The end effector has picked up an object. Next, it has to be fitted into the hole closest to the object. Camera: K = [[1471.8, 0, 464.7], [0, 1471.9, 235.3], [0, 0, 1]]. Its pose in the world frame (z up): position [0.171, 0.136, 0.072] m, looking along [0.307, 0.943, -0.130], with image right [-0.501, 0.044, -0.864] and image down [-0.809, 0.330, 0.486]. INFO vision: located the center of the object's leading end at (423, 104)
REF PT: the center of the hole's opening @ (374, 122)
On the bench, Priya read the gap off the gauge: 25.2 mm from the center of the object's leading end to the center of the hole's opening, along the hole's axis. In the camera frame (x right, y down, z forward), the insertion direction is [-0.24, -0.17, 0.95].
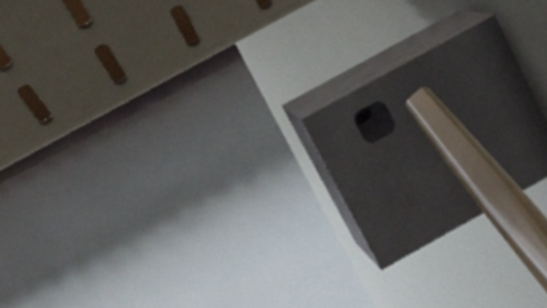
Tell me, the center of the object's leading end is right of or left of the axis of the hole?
right
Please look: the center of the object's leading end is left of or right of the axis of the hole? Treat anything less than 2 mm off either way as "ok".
right
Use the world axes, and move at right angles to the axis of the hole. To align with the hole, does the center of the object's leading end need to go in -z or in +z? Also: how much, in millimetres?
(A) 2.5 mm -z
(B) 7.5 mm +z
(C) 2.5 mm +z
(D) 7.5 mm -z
B
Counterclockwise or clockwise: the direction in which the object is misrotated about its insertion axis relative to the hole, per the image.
counterclockwise
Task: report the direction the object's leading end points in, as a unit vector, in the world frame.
[0.57, 0.82, -0.11]
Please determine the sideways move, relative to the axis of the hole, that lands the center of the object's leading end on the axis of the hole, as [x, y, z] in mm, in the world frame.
[-2.4, 1.6, 7.5]
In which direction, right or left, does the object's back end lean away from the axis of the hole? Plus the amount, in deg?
4.8° left
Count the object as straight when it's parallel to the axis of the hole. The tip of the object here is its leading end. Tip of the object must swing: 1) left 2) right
1
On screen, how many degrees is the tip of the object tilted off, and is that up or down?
3.9°, up
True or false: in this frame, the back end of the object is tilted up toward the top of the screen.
False
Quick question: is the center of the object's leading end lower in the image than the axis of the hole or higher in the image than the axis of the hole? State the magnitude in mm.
6.0 mm higher
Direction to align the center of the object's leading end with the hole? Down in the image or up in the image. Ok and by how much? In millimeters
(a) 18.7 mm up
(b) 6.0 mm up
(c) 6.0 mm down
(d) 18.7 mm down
c
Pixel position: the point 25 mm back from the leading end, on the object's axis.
(440, 125)
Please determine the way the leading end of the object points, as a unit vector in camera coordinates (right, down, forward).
[-0.16, -0.24, 0.96]
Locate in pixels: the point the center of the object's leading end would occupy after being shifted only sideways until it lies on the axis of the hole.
(397, 134)
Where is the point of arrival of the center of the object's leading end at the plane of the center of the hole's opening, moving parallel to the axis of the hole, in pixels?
(398, 94)
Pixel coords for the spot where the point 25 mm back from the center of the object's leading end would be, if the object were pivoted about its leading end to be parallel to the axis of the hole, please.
(451, 116)
